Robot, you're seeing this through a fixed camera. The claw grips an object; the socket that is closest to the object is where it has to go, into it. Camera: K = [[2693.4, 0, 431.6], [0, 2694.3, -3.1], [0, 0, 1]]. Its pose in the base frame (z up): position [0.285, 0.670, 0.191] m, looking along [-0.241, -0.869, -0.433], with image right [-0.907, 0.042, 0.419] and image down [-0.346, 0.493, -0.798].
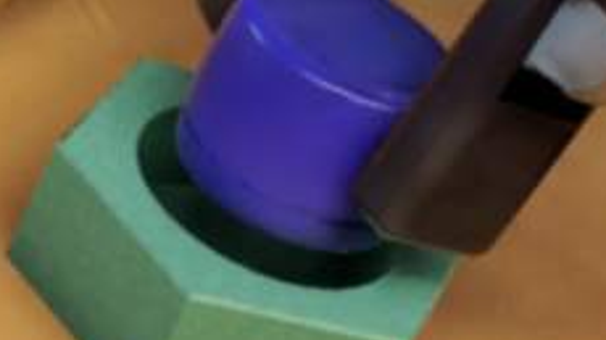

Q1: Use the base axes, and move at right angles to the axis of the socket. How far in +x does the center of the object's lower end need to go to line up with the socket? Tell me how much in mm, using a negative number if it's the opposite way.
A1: 1

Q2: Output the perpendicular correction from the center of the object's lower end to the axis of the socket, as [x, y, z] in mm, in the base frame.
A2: [1.3, 1.8, 0.0]

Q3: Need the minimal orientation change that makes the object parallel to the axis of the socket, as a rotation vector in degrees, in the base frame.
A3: [-1, 0, 0]

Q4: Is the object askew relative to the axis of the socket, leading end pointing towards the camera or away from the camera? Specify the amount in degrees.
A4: Towards, 1°

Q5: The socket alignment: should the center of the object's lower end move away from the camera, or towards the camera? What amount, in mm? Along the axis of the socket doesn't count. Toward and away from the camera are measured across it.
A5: Towards, 2 mm

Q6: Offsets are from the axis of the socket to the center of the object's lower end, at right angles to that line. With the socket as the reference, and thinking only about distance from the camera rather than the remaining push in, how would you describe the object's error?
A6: Further from the camera than the target
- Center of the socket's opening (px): [269, 193]
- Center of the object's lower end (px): [285, 177]
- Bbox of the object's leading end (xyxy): [172, 103, 396, 255]
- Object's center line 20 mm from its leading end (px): [350, 46]
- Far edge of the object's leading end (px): [311, 126]
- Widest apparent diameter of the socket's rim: 286 px
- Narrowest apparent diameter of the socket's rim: 147 px
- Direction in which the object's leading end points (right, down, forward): [-0.41, 0.81, 0.41]
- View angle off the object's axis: 61°
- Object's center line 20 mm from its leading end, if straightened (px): [351, 48]
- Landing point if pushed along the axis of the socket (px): [279, 188]
